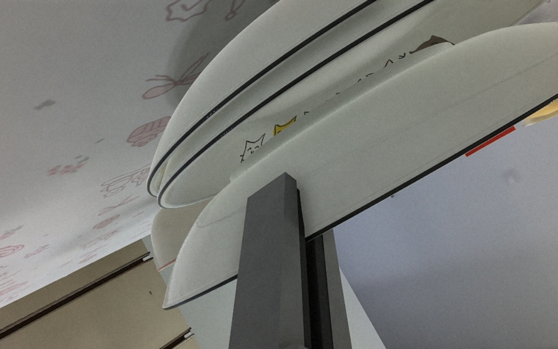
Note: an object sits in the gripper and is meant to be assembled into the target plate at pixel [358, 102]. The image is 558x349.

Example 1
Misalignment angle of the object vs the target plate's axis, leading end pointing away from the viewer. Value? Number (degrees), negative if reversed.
0
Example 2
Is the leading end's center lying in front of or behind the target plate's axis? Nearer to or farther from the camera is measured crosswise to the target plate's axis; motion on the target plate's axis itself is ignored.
in front
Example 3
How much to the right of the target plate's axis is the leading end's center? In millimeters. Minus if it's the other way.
-11.9
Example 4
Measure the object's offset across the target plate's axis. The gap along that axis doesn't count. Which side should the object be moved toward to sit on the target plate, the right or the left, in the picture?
right
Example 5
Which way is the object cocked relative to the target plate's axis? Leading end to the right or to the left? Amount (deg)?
left, 1°
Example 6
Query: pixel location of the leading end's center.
(336,119)
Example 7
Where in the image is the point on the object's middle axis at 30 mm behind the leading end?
(371,177)
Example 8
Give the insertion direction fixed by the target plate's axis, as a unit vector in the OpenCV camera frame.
[-0.49, -0.87, 0.07]
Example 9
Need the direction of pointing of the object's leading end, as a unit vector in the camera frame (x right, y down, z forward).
[-0.50, -0.86, 0.09]
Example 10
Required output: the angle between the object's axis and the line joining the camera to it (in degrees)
83°
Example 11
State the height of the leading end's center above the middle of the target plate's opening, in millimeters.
3.0 mm
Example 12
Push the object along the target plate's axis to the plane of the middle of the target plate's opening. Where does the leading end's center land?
(333,113)
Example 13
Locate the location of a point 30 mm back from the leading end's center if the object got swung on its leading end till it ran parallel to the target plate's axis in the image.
(370,178)
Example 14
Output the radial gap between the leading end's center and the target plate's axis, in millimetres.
17.9 mm
